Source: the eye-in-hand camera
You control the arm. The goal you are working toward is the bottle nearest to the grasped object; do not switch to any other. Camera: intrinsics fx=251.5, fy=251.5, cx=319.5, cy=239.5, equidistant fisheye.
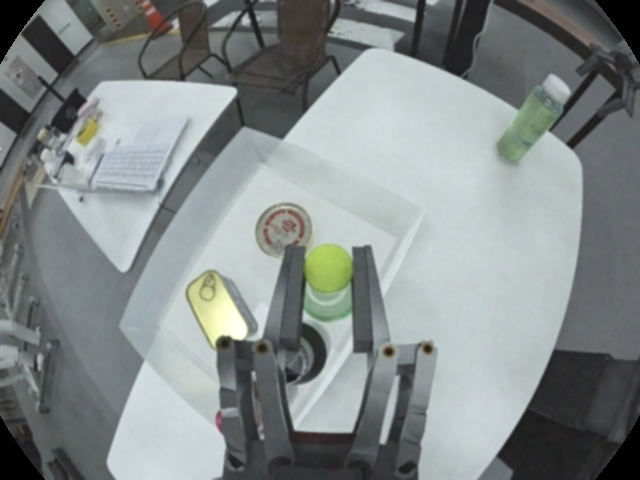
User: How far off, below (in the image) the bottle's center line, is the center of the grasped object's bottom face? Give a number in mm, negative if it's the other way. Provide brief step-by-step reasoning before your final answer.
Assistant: Leading end at (328, 271), bottle at (325, 283)
Gap along the axis ≈ 18.7 mm
Pushed straight on, it lands at (330, 275)
Its miss has a component of 8.3 px up in the image
Scale that way ≈ 1.4 px/mm
Offset = 8.3 / 1.4 = 5.9 mm
Final answer: -5.9
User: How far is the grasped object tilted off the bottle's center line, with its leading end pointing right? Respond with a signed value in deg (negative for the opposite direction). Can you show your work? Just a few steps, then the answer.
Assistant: Leading end at (328, 271)
10 mm back along its center line: (328, 268)
If it were straight, that would be at (327, 268)
The difference has a component of 0.9 px right
At about 1.67 px/mm, that's 0.9 / 1.67 = 0.5 mm
Its top leans asin(0.5 / 10) = 3° that way, so its leading end points left
Final answer: -3
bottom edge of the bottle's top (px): (325, 301)
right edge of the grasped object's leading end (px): (352, 270)
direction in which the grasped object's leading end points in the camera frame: [0.05, 0.27, 0.96]
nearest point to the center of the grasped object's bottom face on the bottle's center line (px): (322, 280)
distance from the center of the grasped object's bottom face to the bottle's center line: 7.1 mm
